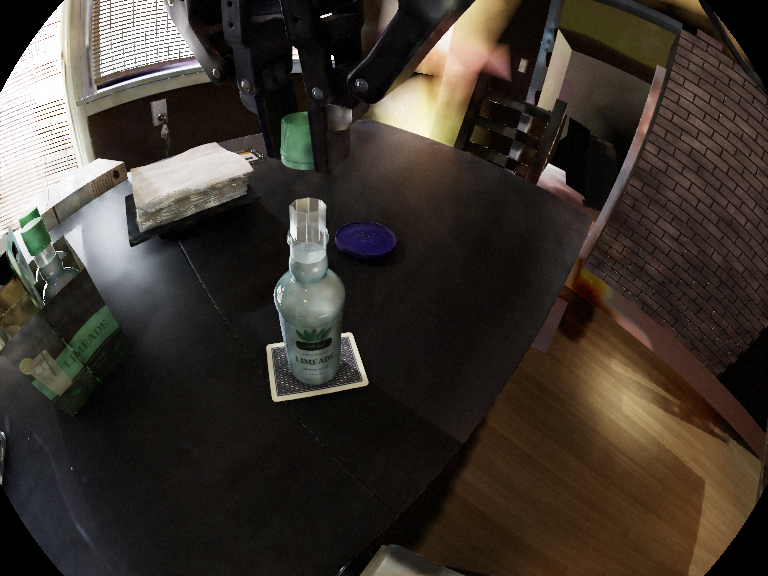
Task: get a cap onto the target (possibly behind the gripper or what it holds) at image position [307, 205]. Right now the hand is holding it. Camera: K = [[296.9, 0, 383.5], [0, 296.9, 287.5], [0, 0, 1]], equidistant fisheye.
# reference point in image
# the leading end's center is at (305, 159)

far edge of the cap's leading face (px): (306, 150)
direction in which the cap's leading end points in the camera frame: [-0.16, 0.66, 0.74]
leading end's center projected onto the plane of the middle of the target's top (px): (305, 206)
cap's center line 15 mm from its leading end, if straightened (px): (306, 131)
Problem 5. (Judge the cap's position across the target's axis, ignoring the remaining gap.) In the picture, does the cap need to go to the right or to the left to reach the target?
It needs to go to the right.
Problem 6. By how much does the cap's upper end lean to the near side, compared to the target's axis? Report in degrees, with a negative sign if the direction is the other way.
6
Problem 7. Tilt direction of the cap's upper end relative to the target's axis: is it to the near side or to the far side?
near side
